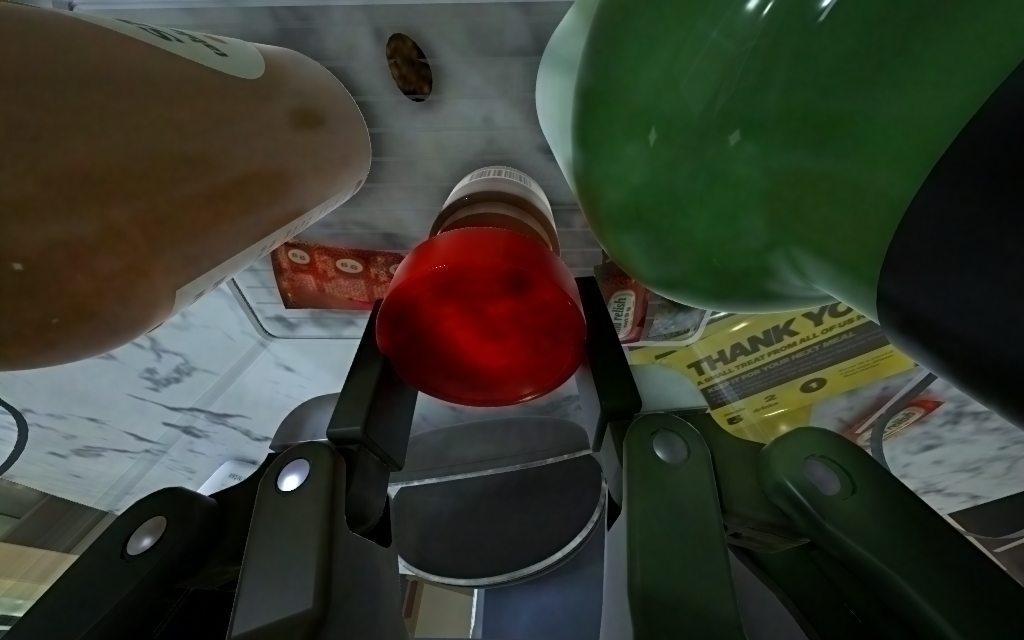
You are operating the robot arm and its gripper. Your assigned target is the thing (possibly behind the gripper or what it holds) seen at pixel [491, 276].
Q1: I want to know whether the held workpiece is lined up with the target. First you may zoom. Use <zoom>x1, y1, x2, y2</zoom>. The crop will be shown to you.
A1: <zoom>330, 150, 660, 480</zoom>
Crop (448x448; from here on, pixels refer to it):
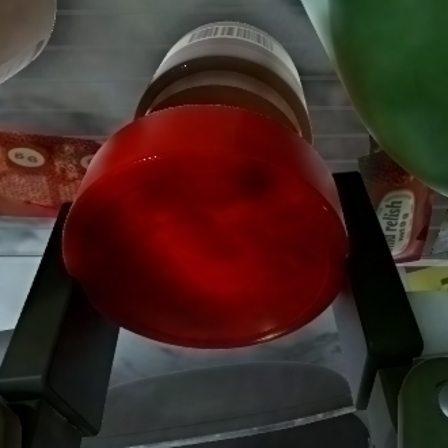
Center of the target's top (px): [219, 172]
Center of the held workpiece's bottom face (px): [212, 220]
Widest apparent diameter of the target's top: 177 px
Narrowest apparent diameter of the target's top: 154 px
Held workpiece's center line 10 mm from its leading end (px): [208, 261]
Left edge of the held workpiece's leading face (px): [83, 205]
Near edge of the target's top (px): [231, 85]
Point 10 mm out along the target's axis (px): [215, 195]
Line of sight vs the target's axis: 30°

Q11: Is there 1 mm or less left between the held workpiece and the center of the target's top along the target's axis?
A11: No
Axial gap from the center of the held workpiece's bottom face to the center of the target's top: 24.0 mm
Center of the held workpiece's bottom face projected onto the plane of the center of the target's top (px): [221, 157]
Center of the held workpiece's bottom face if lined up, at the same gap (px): [209, 236]
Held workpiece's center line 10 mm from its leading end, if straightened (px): [207, 257]

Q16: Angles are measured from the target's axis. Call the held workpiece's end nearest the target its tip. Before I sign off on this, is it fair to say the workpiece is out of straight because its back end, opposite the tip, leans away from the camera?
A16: Yes

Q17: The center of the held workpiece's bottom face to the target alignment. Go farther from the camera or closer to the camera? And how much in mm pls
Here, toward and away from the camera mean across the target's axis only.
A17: 3.7 mm farther

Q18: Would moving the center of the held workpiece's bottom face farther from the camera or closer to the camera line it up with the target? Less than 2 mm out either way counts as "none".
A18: Farther

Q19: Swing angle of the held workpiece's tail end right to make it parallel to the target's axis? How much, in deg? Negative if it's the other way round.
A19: -2

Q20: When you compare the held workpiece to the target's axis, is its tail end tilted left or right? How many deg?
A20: 2° right
